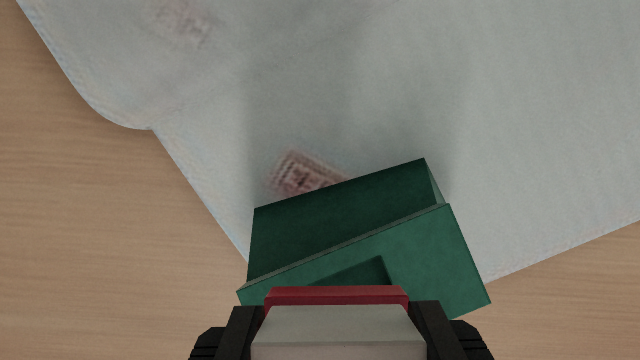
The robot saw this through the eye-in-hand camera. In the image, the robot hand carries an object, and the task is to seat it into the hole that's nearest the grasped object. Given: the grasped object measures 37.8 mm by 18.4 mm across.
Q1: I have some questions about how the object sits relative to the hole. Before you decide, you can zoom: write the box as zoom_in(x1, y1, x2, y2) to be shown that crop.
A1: zoom_in(230, 90, 500, 360)
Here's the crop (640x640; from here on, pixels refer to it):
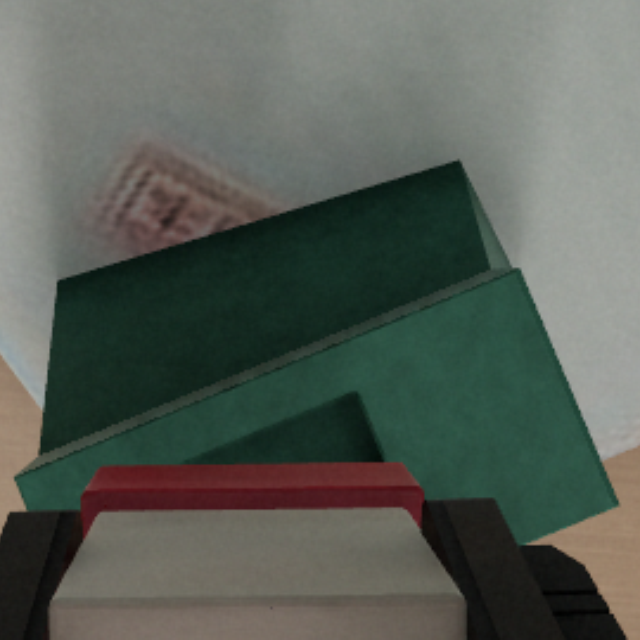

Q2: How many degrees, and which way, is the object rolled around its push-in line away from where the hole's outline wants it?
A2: 22° clockwise.

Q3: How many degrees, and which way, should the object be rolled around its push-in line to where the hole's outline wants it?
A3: 22° counterclockwise.

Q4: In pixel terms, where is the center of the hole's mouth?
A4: (252, 519)

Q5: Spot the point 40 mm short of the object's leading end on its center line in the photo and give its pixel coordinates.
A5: (255, 614)

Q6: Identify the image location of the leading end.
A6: (252, 538)

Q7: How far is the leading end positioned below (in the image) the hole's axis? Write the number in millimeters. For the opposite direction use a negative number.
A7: -2

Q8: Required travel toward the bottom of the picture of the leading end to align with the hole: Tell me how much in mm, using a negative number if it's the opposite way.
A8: 2

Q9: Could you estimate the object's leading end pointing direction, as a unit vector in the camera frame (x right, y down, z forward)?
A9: [0.02, 0.02, 1.00]

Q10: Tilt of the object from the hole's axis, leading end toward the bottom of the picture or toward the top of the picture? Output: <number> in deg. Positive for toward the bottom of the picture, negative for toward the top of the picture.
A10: -1

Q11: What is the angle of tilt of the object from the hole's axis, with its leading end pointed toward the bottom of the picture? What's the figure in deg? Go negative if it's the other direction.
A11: -1

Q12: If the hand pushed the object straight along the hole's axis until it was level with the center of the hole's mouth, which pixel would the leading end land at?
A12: (251, 502)

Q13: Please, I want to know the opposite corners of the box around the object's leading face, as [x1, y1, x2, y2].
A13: [97, 461, 407, 615]
